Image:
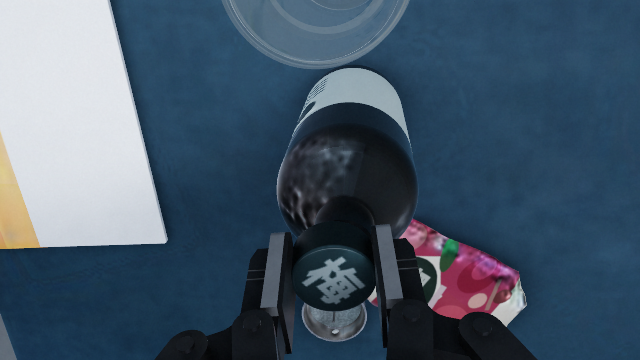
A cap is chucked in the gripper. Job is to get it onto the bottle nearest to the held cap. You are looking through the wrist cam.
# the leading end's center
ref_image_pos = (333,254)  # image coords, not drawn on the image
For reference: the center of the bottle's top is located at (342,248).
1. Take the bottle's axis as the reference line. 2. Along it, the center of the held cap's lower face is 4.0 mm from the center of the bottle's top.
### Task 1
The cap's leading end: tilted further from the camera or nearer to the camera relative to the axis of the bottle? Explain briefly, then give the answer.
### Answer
Leading end at (333,254)
10 mm back along its center line: (333,271)
If it were straight, that would be at (331,269)
The difference has a component of 2.7 px further from the camera
At about 2.42 px/mm, that's 2.7 / 2.42 = 1.1 mm
Its rear end leans asin(1.1 / 10) = 6° that way, so its leading end points nearer to the camera
Answer: nearer

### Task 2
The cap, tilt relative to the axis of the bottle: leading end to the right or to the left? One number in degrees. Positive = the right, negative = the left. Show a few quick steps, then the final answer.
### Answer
Leading end at (333,254)
10 mm back along its center line: (333,271)
If it were straight, that would be at (331,269)
The difference has a component of 2.3 px to the right
At about 2.86 px/mm, that's 2.3 / 2.86 = 0.8 mm
Its rear end leans asin(0.8 / 10) = 5° that way, so its leading end points to the left
Answer: -5

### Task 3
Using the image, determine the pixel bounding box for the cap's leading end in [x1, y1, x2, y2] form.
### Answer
[292, 220, 373, 285]

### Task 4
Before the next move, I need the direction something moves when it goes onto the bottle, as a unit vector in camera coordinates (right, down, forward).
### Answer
[0.08, -0.40, 0.91]

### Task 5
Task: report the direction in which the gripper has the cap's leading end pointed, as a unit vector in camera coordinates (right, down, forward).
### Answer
[0.01, -0.50, 0.86]

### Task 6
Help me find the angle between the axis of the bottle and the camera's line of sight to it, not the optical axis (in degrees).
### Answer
31°

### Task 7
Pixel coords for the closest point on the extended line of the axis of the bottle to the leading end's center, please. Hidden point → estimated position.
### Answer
(342,253)

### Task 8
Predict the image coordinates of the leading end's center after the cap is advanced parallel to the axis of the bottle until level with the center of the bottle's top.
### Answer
(333,248)
